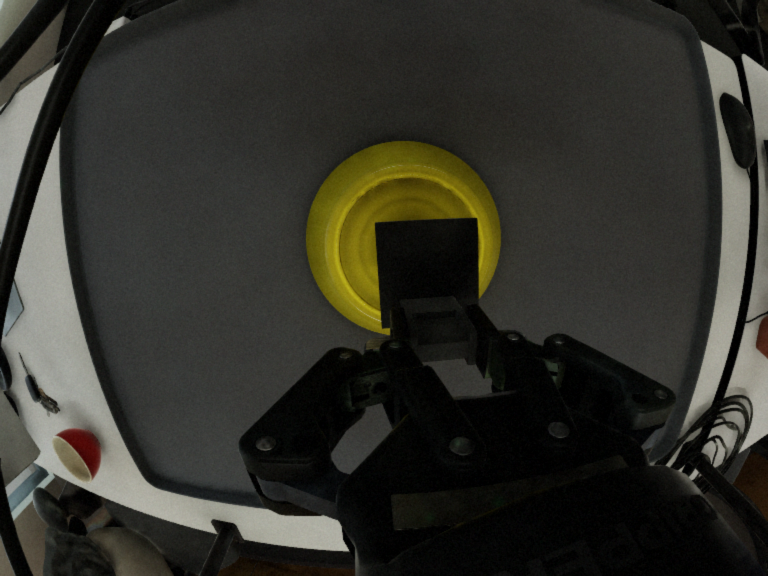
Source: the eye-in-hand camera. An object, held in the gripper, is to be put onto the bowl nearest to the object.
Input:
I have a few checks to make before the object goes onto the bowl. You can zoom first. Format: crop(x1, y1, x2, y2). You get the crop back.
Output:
crop(240, 60, 560, 380)
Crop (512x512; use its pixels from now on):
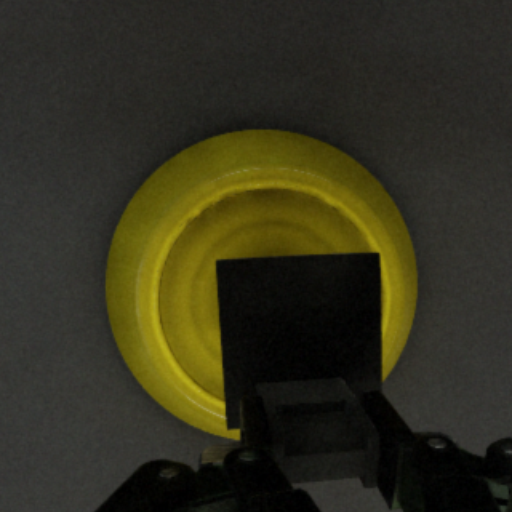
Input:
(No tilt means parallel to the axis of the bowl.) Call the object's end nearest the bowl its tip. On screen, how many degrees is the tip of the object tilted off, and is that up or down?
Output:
4°, up
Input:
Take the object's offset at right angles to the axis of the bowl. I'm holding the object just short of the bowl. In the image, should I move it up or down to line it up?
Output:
up
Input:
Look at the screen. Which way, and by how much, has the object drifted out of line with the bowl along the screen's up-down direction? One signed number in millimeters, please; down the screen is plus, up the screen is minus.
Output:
+8 mm
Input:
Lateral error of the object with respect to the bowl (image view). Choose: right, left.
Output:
Right
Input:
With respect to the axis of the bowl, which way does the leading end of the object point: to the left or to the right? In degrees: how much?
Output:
Left, 2°
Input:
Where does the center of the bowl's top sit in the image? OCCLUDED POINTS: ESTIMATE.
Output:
(271, 302)
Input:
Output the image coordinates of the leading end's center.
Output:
(301, 338)
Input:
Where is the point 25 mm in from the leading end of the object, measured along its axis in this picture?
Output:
(313, 359)
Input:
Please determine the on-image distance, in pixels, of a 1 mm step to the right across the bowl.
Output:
2.3
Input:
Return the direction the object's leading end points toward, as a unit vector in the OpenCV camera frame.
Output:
[-0.03, -0.31, 0.95]
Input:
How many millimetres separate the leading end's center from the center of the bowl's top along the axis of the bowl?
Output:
Hard to tell when looking along the axis: probably 32 to 57 mm. A side view would help.
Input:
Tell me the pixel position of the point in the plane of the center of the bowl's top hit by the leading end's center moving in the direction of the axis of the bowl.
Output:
(289, 319)
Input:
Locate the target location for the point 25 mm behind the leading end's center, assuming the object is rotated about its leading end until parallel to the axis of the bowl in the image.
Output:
(310, 353)
